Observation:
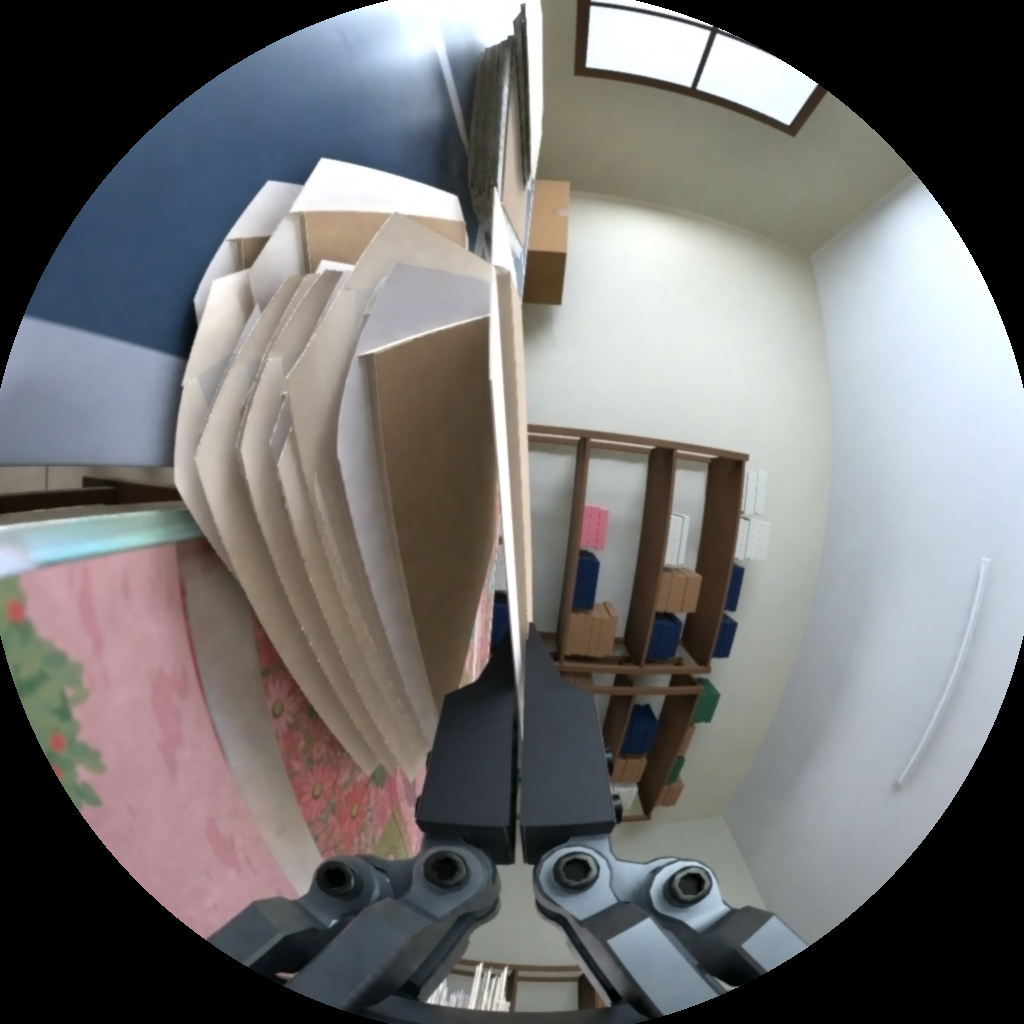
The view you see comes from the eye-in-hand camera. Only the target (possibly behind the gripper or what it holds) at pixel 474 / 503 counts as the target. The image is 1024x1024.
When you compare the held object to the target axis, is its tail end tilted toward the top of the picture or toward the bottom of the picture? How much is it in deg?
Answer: Up, 7.3 degrees
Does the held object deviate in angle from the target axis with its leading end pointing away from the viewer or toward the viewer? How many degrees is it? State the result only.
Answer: Toward, 0.6 degrees
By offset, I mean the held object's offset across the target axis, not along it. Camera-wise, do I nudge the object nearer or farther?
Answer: farther
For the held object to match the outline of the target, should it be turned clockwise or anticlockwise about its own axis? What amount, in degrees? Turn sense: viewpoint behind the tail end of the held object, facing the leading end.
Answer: Anticlockwise, 2.3 degrees
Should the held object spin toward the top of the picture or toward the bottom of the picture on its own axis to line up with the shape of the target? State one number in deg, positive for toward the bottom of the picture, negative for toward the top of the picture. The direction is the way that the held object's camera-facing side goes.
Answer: 2.3
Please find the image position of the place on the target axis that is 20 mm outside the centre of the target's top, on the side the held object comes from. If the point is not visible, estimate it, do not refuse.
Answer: (513, 507)
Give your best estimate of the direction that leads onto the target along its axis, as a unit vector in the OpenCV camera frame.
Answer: [-0.99, -0.10, 0.07]
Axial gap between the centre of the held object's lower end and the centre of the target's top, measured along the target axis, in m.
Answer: 0.0250 m
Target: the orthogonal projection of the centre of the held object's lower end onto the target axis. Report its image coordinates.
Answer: (523, 508)
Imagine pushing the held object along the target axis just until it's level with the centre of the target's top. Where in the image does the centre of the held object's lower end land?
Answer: (468, 498)
